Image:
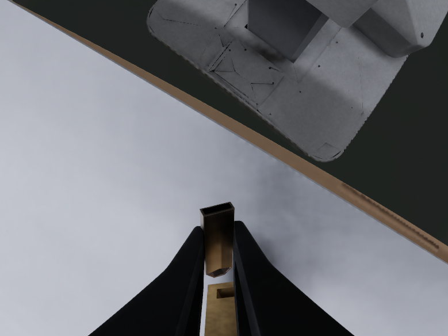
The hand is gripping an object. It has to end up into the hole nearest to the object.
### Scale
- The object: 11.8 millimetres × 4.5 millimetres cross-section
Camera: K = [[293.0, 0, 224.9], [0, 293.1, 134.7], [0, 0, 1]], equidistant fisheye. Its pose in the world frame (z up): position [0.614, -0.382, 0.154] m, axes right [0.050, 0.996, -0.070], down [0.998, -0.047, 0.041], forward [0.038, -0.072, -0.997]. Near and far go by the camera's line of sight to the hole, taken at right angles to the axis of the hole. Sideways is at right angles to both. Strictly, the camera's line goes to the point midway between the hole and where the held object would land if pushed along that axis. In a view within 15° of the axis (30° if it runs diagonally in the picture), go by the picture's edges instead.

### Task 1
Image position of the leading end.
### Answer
(217, 272)
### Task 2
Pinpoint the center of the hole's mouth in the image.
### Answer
(229, 292)
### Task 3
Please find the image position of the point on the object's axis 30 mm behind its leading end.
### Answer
(217, 223)
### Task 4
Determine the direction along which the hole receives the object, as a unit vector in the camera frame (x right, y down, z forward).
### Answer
[0.26, 0.87, 0.43]
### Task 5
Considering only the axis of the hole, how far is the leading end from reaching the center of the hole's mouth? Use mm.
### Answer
22 mm
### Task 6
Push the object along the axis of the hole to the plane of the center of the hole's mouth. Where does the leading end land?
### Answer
(230, 298)
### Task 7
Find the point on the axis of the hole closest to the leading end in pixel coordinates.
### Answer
(217, 266)
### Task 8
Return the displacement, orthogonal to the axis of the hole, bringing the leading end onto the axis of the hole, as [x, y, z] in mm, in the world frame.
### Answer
[-1.4, -0.3, -3.2]
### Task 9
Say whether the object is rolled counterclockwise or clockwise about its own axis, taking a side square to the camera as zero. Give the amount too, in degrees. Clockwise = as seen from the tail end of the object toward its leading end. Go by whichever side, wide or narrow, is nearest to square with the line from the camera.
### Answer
Counterclockwise, 21 degrees
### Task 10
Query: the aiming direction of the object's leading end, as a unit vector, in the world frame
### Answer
[0.91, -0.09, -0.40]
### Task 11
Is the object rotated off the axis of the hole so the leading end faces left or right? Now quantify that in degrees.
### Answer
Left, 15 degrees
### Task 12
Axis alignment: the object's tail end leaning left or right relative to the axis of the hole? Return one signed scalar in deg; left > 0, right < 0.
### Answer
-15
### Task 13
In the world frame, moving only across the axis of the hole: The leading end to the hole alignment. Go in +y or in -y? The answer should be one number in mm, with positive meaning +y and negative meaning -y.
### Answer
0
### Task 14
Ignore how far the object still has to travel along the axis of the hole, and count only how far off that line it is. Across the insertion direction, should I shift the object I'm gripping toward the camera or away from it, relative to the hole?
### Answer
I should shift it away from the camera.
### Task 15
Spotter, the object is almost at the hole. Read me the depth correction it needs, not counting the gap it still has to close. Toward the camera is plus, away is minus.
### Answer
-3 mm
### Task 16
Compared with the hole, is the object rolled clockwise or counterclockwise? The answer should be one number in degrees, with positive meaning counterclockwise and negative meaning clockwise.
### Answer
23
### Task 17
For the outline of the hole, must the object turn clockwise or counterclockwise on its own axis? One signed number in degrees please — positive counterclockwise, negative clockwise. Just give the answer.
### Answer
-23
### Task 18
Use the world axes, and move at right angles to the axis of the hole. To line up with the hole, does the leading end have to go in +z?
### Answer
No
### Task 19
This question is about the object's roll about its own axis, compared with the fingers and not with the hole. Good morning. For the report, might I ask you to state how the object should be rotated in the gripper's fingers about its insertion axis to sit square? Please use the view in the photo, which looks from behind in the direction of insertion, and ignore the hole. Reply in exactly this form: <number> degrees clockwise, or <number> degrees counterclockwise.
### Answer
22 degrees clockwise
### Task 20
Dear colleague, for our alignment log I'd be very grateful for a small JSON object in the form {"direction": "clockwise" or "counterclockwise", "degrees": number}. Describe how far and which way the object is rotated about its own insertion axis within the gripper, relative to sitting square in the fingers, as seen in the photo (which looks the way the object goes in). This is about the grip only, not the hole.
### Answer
{"direction": "counterclockwise", "degrees": 22}
